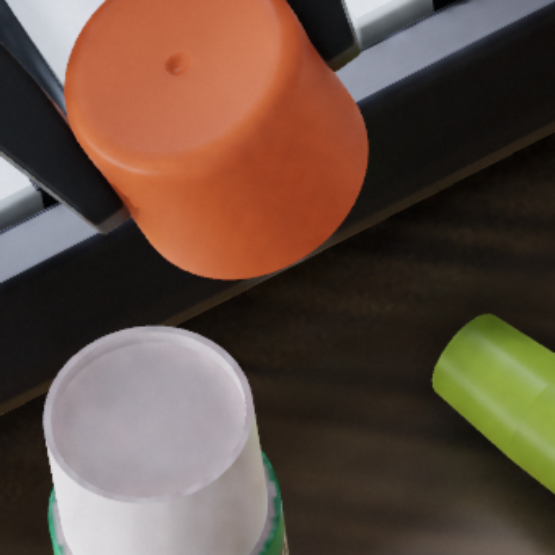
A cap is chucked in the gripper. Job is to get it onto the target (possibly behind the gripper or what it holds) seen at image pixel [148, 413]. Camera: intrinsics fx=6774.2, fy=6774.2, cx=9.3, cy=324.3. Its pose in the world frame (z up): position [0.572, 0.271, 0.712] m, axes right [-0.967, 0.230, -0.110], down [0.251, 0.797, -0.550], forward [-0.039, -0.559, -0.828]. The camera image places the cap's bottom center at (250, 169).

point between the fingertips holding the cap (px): (232, 139)
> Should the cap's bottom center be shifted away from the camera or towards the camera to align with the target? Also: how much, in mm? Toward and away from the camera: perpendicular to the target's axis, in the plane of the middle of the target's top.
towards, 3.8 mm
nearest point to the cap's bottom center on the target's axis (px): (114, 221)
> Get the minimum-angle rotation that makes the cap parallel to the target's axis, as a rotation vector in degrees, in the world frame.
[2, -15, 0]
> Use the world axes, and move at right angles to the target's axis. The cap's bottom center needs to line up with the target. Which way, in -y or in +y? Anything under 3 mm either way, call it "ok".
ok
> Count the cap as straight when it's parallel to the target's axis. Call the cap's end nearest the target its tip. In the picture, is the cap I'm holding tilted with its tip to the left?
No
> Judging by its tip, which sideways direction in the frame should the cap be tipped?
Left
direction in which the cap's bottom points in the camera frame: [0.35, 0.44, 0.83]
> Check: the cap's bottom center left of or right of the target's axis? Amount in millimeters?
right, 14.8 mm
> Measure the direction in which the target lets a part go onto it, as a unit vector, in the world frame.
[0.00, 0.00, -1.00]
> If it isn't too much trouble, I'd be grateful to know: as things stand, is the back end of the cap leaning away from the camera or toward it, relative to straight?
Toward
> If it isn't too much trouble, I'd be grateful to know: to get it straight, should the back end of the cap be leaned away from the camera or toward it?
Away
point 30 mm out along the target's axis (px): (121, 259)
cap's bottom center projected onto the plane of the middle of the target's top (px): (278, 364)
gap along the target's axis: 37.1 mm
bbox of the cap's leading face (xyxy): [134, 59, 368, 280]
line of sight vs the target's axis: 33°
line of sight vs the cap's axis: 34°
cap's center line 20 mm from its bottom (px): (187, 79)
